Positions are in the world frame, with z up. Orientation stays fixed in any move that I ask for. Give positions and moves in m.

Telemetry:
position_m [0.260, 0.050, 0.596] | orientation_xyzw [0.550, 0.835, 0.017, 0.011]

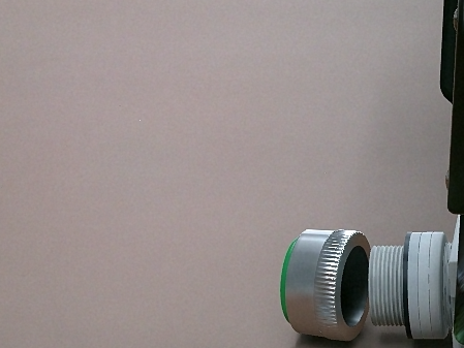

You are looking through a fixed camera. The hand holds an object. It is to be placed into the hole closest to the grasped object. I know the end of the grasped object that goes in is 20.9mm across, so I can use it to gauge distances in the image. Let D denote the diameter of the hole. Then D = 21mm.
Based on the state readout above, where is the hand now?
[0.260, 0.050, 0.596]
